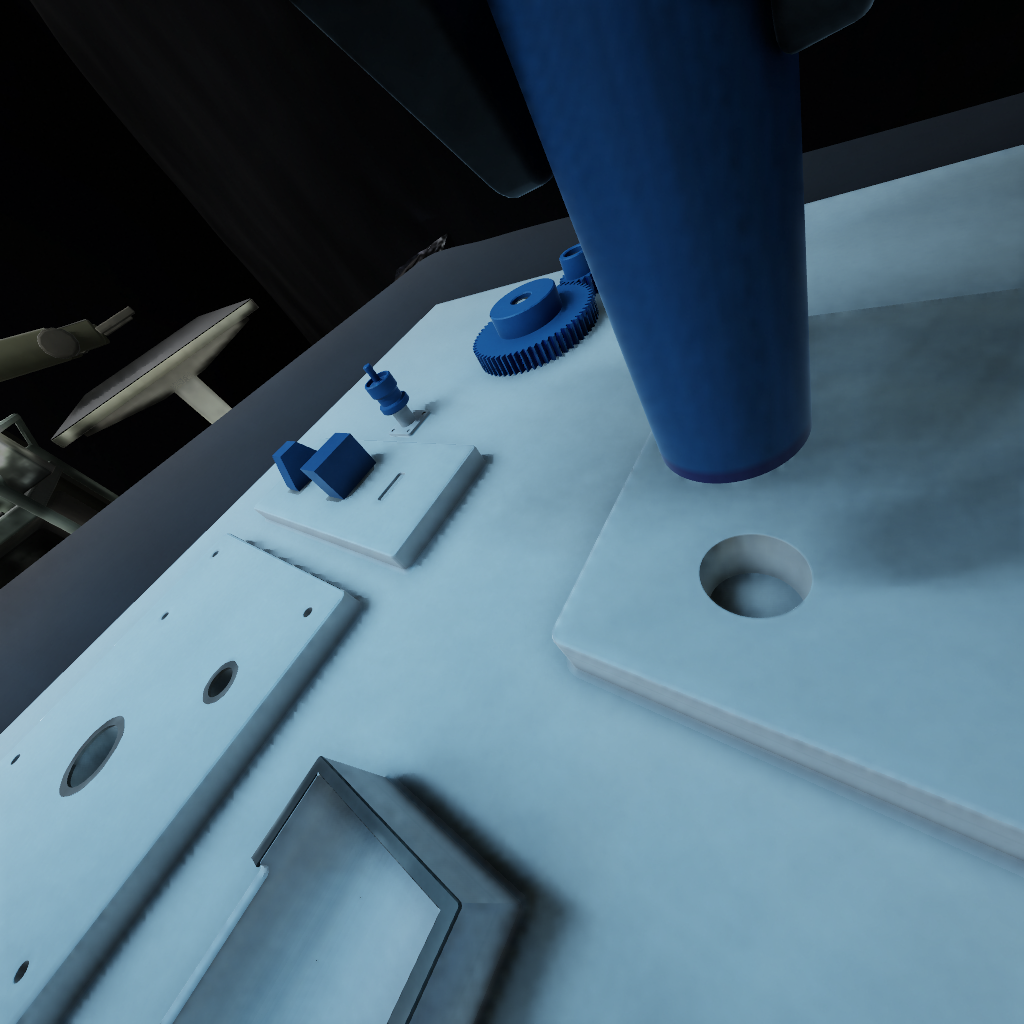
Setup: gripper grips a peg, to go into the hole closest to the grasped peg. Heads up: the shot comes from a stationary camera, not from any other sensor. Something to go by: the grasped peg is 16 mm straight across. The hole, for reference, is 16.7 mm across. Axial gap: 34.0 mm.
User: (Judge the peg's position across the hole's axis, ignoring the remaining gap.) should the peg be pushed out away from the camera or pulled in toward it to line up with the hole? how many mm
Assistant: pushed out away from the camera, 1.6 mm
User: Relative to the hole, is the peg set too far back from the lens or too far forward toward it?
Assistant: Too far forward toward the lens, 1.6 mm.
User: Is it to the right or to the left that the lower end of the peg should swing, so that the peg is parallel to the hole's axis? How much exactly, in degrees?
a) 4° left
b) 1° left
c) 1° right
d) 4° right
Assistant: a
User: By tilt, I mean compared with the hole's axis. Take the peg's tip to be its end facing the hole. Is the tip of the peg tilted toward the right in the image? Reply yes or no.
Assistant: yes
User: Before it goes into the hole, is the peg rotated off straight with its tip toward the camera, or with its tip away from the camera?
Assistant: It's rotated with its tip away from the camera.
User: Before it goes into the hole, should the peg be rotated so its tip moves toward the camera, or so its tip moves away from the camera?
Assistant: It should be rotated so its tip moves toward the camera.
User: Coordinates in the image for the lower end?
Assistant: (729, 434)
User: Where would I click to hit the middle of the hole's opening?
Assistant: (752, 572)
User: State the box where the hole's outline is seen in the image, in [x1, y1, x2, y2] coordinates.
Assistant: [700, 534, 811, 617]
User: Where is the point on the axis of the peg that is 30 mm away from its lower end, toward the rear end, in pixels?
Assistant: (667, 145)
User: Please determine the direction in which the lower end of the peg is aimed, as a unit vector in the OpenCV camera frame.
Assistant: [0.49, 0.59, 0.64]
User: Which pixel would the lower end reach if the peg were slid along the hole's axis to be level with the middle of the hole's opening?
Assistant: (744, 580)
